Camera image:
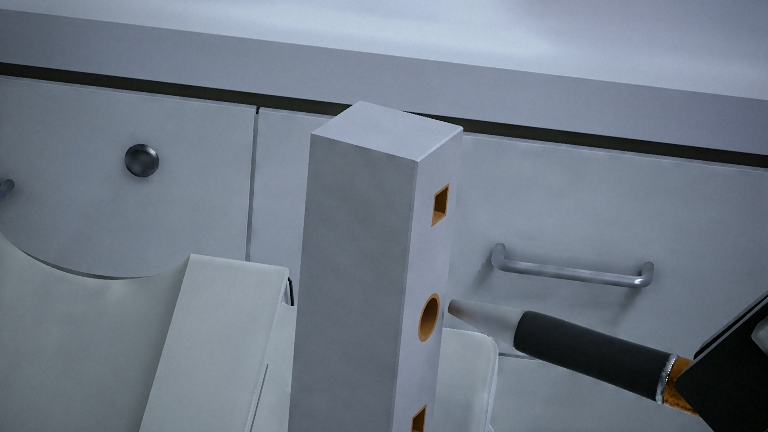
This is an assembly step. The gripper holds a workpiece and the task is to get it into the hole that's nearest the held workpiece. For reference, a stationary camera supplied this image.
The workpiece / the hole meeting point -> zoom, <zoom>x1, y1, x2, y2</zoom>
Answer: <zoom>370, 240, 550, 420</zoom>
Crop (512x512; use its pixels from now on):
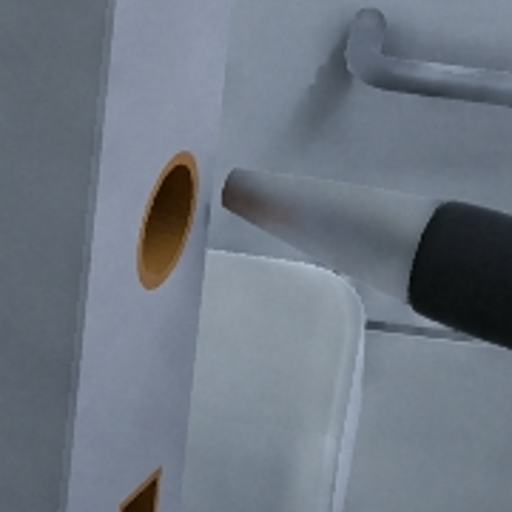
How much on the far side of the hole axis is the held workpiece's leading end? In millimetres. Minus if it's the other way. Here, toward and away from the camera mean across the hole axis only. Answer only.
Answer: 8.4
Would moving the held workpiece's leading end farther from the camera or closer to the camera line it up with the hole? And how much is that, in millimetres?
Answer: Closer, 8.4 mm
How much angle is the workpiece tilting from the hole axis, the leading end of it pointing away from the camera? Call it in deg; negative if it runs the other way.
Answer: -4
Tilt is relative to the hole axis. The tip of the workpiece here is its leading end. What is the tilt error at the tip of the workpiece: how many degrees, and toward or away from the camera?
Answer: 4° toward the camera
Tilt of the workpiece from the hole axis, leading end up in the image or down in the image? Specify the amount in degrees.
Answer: Up, 3°
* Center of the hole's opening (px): (167, 220)
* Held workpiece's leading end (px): (229, 187)
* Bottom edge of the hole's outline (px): (151, 277)
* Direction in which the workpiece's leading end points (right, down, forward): [-0.90, -0.30, 0.31]
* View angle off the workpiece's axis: 74°
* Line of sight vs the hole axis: 70°
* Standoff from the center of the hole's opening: 1.4 mm
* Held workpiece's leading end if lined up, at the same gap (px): (183, 224)
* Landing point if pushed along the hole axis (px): (213, 183)
